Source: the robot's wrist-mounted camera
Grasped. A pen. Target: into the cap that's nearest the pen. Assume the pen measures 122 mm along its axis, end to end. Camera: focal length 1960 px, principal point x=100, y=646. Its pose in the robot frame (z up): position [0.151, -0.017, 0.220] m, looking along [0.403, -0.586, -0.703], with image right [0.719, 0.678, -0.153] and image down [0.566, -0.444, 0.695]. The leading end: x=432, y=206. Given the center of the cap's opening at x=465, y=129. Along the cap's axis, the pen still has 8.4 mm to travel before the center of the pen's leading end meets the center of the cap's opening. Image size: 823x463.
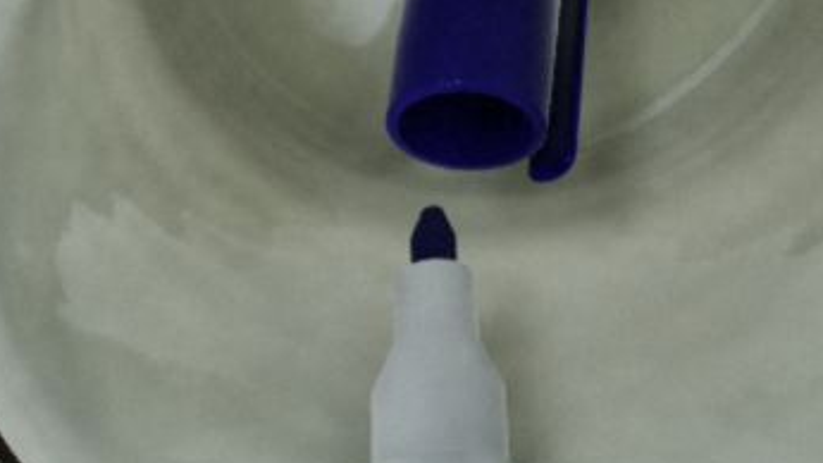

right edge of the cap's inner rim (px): x=534, y=135
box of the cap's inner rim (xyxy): [397, 91, 533, 165]
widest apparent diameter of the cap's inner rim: 137 px
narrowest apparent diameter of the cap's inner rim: 73 px
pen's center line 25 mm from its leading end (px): x=439, y=447
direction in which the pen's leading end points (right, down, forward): [0.02, -0.96, 0.28]
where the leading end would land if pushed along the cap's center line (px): x=441, y=129
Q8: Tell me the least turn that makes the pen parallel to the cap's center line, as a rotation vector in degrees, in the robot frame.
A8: [5, -5, -4]
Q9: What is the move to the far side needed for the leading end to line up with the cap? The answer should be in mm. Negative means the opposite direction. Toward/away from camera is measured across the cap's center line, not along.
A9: 0
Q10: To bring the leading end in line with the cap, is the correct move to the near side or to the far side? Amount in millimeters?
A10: 0 mm
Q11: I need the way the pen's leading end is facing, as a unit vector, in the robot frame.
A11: [-0.41, 0.28, -0.87]
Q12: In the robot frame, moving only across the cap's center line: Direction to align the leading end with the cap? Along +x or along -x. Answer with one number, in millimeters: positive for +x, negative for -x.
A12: 1
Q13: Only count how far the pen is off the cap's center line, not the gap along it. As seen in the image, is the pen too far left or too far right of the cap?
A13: Too far left
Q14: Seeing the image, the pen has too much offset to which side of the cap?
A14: The left
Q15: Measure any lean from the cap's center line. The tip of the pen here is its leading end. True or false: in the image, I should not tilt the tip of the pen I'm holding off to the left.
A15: True
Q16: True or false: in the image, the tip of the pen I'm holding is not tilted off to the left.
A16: False
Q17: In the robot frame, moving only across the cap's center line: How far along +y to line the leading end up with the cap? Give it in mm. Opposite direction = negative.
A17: 2
